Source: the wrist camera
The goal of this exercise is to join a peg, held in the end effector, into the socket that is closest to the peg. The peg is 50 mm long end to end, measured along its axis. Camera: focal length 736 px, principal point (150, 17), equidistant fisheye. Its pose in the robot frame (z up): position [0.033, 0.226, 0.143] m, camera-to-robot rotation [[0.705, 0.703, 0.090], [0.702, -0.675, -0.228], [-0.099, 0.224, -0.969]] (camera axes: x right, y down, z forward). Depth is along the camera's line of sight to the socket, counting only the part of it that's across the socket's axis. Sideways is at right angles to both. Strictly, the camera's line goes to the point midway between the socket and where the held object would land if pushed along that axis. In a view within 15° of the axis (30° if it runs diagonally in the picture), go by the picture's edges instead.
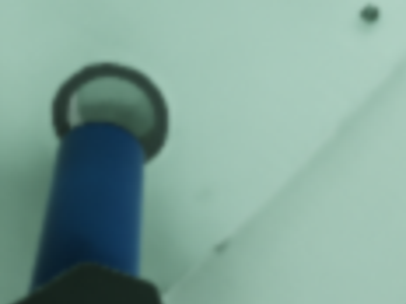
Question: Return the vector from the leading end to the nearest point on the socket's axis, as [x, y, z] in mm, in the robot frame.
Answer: [-2.3, 3.3, 0.0]
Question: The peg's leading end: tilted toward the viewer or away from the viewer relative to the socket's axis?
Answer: toward
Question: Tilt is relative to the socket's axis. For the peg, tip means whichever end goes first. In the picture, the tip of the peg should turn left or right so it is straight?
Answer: right
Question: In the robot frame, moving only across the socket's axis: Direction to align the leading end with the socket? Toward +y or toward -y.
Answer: +y
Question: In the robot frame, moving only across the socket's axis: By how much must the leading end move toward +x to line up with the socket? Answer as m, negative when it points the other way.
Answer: -0.002
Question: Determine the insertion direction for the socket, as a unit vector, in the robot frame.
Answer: [0.00, 0.00, -1.00]
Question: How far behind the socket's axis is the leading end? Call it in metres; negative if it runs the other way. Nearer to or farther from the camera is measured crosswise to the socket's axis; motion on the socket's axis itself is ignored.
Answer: +0.004
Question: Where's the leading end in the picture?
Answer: (100, 155)
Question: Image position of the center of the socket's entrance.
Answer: (110, 119)
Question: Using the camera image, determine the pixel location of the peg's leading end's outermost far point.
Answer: (86, 186)
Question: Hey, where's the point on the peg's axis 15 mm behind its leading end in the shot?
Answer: (93, 210)
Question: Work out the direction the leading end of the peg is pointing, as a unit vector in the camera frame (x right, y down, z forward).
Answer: [0.02, -0.46, 0.89]
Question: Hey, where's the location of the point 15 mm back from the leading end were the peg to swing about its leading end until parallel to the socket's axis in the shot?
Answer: (85, 192)
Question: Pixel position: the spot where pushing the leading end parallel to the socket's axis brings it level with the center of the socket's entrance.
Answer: (107, 138)
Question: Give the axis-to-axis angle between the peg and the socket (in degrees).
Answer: 15
